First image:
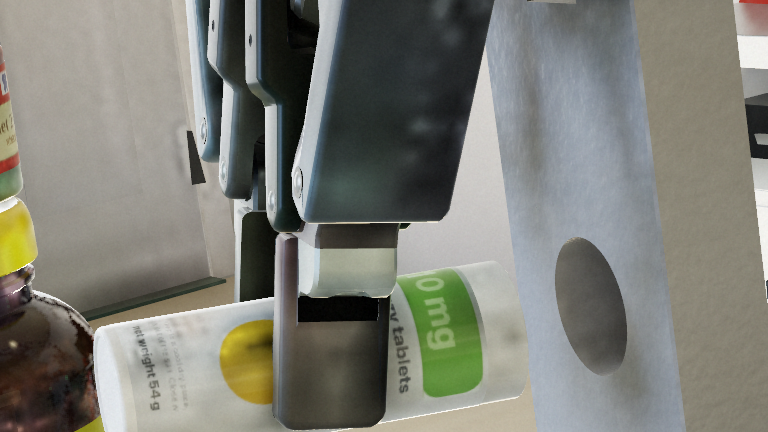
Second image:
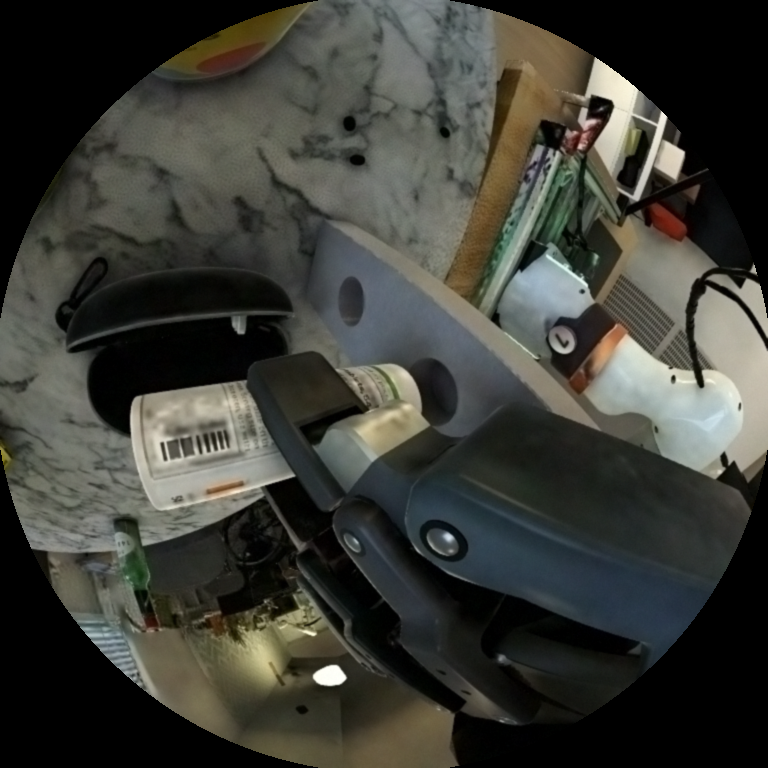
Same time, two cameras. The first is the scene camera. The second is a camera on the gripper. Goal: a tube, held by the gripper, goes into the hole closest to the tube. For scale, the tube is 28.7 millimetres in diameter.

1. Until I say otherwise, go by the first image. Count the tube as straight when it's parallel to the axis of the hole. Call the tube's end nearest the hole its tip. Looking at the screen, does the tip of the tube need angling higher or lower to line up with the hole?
Higher
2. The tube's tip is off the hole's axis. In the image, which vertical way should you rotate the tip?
Up
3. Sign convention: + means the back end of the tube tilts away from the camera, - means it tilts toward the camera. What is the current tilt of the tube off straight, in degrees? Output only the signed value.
+5.9
